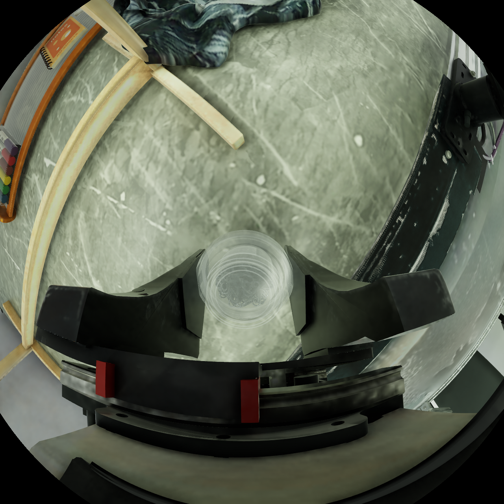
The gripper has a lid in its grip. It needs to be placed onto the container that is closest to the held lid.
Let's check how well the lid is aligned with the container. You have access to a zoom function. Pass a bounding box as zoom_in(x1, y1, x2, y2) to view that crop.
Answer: zoom_in(110, 140, 350, 380)
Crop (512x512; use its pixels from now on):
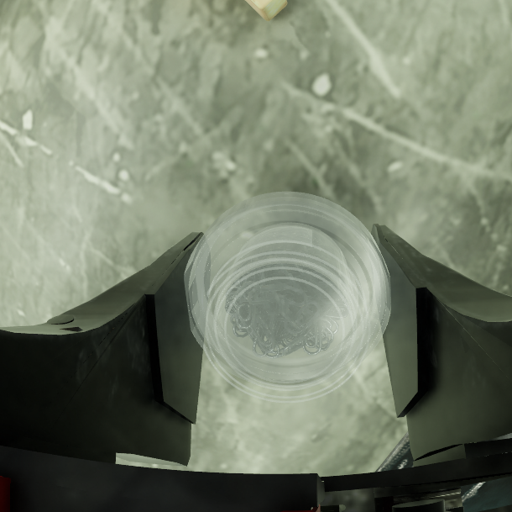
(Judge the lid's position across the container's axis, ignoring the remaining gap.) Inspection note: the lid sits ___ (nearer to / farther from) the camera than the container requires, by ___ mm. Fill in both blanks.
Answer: Nearer to, 21.8 mm
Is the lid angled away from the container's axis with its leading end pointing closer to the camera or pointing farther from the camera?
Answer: closer
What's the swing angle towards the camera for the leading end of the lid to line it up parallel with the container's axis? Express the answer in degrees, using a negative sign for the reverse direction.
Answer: -3
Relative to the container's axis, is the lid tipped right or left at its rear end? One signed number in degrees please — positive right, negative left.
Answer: 1
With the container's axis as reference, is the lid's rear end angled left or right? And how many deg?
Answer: 1° right
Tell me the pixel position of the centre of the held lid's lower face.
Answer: [287, 287]
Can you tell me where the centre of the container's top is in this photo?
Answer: [283, 334]
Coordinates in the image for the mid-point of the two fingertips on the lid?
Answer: [286, 224]
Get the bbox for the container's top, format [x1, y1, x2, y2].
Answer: [214, 267, 355, 391]
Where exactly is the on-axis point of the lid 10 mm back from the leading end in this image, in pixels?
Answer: [286, 302]
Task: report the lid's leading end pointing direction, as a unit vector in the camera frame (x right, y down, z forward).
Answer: [0.00, -0.33, 0.94]
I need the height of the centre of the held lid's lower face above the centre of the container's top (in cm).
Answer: 1.08
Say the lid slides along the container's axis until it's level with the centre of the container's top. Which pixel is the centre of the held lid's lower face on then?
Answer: [289, 274]
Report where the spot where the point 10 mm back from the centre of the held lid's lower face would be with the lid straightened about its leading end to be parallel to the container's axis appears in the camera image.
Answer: [286, 301]
